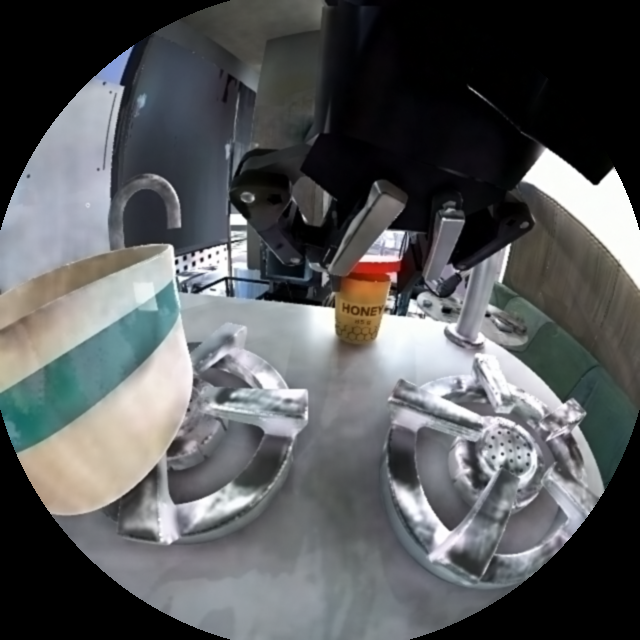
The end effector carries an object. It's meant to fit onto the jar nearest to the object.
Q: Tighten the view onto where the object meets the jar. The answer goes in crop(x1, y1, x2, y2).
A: crop(310, 220, 440, 350)
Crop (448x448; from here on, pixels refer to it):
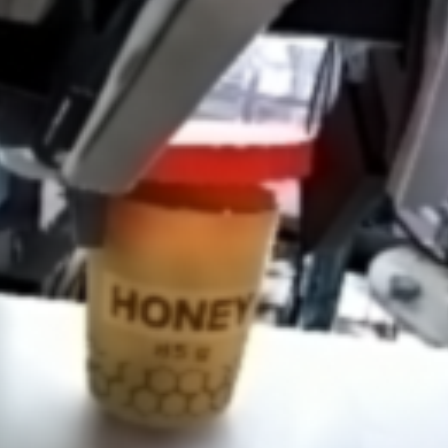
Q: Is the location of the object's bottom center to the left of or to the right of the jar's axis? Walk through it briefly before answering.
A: Bottom at [201, 165], jar at [184, 184]
Gap along the axis ≈ 4.9 mm
Pushed straight on, it lands at [198, 186]
Its miss has a component of 14.8 px to the right
Scale that way ≈ 4.42 px/mm
Offset = 14.8 / 4.42 = 3.3 mm
=> Right
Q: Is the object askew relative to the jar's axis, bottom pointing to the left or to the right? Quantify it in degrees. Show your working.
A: Bottom at [201, 165]
10 mm back along its center line: [201, 120]
If it were straight, that would be at [206, 121]
The difference has a component of 4.5 px to the left
At about 4.52 px/mm, that's 4.5 / 4.52 = 1.0 mm
Its tail end leans asin(1.0 / 10) = 6° that way, so its bottom points to the right
=> Right, 6 degrees
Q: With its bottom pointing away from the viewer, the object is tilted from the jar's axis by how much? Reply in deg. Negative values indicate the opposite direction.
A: -3
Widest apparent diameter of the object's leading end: 223 px
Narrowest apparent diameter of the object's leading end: 34 px
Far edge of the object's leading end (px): [202, 150]
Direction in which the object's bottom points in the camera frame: [0.03, 0.93, 0.37]
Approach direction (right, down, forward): [-0.05, 0.90, 0.43]
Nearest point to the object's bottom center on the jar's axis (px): [186, 163]
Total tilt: 6 degrees
